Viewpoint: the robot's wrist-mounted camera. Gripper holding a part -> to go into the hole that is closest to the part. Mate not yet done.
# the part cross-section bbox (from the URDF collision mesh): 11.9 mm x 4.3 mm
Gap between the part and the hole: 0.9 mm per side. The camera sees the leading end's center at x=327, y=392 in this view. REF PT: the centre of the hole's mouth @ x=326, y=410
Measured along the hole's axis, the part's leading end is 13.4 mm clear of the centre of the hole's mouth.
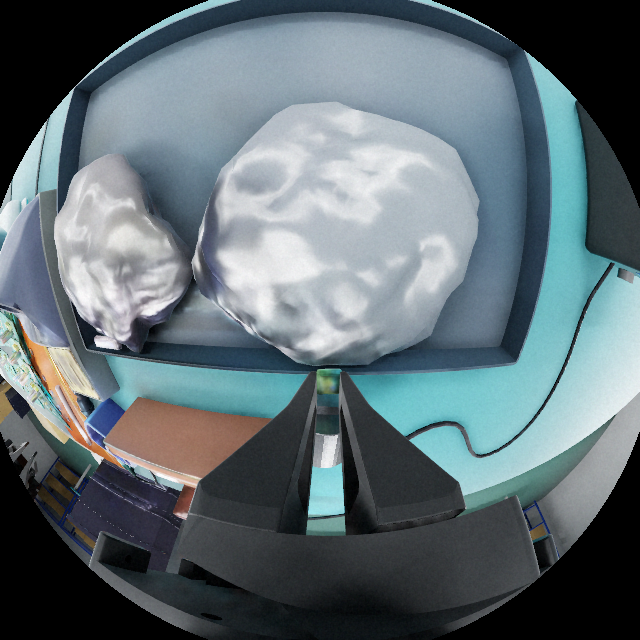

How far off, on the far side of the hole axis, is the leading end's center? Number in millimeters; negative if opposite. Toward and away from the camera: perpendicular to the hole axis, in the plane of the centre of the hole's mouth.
-1
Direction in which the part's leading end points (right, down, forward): [-0.04, 0.91, 0.41]

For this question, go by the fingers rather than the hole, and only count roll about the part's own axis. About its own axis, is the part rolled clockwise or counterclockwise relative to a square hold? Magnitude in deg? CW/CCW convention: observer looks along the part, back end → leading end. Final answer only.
Counterclockwise, 5 degrees
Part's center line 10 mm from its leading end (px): x=329, y=376
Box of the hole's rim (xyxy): [313, 406, 340, 414]
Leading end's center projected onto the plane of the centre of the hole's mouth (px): x=325, y=411

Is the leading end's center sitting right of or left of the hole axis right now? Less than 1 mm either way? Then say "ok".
ok

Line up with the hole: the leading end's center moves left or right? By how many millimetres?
0 mm
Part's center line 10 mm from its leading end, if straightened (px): x=329, y=376

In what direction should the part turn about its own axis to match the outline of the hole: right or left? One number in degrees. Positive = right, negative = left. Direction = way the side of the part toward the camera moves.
-5
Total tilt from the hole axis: 1 degree
